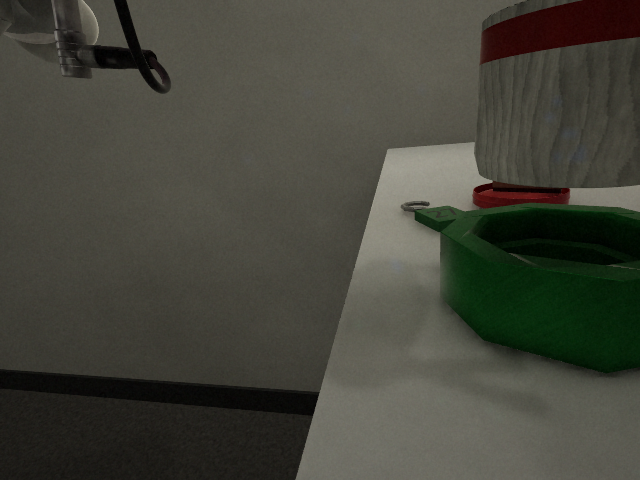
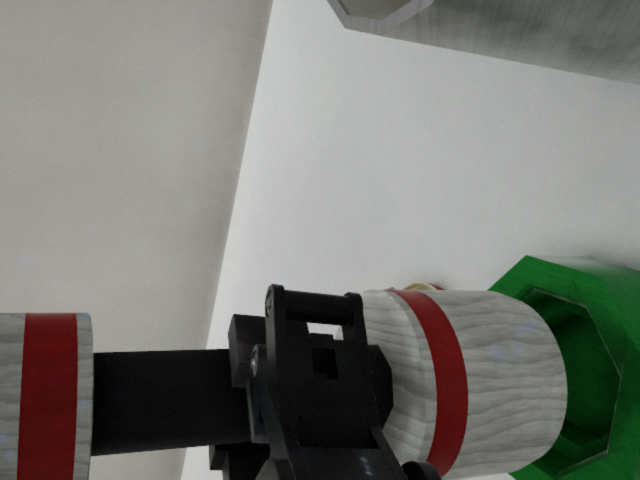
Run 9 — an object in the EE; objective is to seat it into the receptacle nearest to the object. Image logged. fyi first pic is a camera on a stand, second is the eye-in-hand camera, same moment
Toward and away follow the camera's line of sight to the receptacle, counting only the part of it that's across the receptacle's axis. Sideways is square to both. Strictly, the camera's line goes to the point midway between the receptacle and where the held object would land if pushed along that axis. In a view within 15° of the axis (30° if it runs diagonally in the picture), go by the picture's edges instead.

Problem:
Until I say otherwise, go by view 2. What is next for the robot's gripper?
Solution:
Move the object 0.9 mm toward the bottom of the picture and 8.5 mm further from the camera. Then slide it straight in.
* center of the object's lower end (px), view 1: (561, 172)
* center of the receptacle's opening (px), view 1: (563, 230)
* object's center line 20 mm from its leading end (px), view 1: (571, 106)
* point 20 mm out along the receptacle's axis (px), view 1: (571, 173)
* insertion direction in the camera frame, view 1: [0.10, 0.94, 0.32]
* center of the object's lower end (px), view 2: (506, 378)
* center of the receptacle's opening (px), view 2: (541, 378)
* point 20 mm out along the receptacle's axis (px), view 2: (492, 382)
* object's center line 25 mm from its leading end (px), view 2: (436, 382)
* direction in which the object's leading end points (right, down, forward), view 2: [0.91, 0.04, 0.41]
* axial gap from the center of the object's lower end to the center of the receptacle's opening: 21.5 mm
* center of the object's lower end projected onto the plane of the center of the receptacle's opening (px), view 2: (559, 373)
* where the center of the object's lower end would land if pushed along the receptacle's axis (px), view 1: (554, 236)
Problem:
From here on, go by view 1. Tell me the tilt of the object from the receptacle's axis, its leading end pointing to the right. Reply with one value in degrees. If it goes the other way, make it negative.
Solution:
-1
